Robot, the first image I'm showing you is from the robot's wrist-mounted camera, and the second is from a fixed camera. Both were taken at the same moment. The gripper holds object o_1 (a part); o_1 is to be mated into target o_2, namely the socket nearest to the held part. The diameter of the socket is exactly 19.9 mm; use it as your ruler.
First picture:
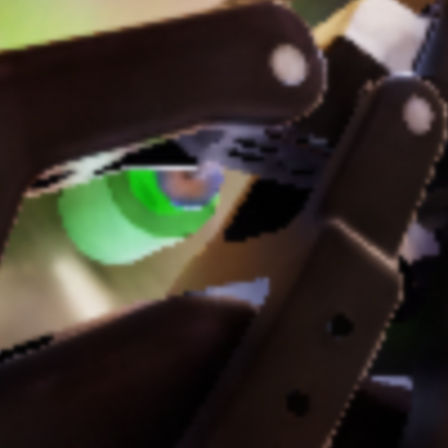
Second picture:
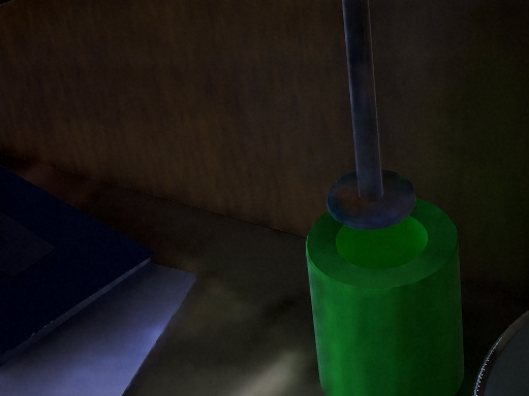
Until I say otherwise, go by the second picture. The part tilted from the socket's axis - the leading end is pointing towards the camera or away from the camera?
Away

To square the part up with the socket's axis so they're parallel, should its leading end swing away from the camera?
No

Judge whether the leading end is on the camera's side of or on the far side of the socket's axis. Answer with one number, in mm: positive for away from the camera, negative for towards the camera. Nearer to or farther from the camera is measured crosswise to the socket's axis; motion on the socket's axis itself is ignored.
-1
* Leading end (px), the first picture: (186, 173)
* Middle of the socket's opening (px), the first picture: (164, 178)
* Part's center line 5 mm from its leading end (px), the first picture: (195, 168)
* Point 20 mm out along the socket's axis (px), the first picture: (197, 156)
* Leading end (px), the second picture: (371, 202)
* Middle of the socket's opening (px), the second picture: (381, 239)
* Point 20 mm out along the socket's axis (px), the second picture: (375, 166)
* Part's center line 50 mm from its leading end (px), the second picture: (356, 6)
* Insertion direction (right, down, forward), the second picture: [0.10, 0.79, 0.61]
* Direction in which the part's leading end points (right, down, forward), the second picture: [0.10, 0.77, 0.63]
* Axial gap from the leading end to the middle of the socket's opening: 12 mm
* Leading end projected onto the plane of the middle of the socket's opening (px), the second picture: (374, 244)
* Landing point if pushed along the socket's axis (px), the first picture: (167, 185)

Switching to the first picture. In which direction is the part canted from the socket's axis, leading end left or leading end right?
Left
